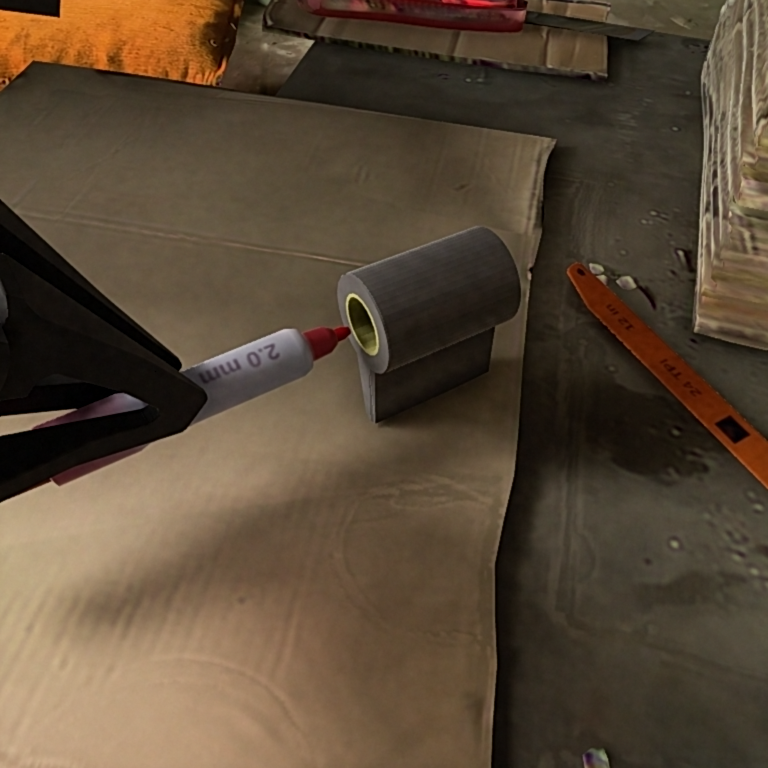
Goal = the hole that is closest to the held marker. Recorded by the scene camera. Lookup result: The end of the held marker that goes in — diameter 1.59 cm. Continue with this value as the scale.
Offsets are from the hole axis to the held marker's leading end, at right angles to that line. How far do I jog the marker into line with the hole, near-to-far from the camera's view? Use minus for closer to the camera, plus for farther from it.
-7 mm
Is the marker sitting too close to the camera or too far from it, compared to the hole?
Too far
